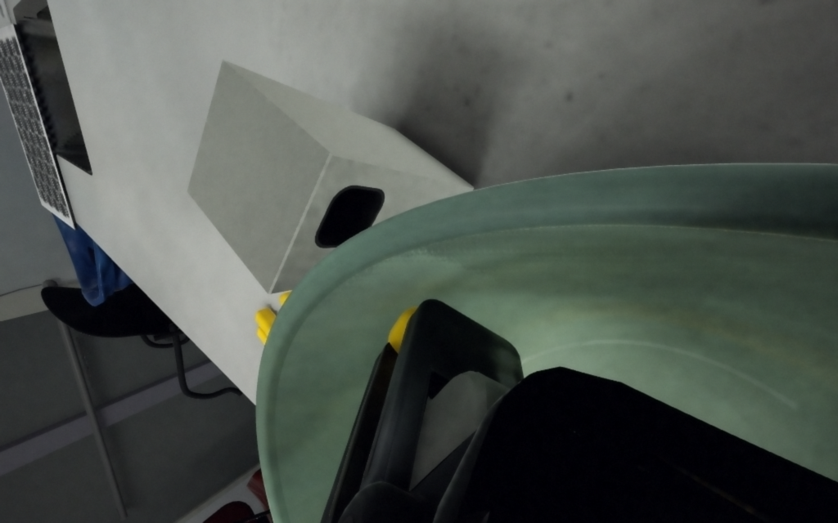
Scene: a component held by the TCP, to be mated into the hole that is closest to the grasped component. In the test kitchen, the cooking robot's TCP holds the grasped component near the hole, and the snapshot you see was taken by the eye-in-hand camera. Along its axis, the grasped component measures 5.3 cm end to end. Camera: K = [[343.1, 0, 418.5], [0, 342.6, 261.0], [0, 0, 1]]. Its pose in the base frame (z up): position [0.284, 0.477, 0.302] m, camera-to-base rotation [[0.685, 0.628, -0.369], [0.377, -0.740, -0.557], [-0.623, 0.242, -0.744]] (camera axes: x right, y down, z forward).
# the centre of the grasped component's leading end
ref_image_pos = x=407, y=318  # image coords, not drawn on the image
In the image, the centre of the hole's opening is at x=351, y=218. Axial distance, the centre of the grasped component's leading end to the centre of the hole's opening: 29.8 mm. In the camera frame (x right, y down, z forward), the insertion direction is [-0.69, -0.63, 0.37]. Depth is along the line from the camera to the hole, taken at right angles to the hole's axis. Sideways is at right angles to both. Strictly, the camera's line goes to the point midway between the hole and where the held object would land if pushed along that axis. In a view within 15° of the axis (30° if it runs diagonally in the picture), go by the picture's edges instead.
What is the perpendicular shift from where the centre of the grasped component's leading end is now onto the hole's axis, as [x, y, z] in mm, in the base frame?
[0.0, 4.2, -6.4]
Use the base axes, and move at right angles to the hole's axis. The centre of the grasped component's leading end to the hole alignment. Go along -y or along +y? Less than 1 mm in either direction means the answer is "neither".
+y
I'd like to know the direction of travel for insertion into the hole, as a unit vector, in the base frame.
[-1.00, 0.00, 0.00]
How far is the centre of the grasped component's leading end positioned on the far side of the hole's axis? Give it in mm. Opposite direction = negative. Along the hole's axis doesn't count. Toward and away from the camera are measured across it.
-2
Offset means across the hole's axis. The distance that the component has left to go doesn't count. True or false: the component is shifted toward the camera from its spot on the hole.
True
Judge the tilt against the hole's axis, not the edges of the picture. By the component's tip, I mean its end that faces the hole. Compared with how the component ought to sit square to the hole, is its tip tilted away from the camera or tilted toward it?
Away from the camera
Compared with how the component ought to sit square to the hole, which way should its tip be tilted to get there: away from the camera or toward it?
Toward it
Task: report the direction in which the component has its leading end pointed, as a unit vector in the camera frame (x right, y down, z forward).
[-0.60, -0.63, 0.49]
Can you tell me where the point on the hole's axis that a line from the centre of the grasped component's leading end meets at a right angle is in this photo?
x=433, y=295
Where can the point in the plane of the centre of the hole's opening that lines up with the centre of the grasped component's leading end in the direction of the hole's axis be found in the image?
x=327, y=235
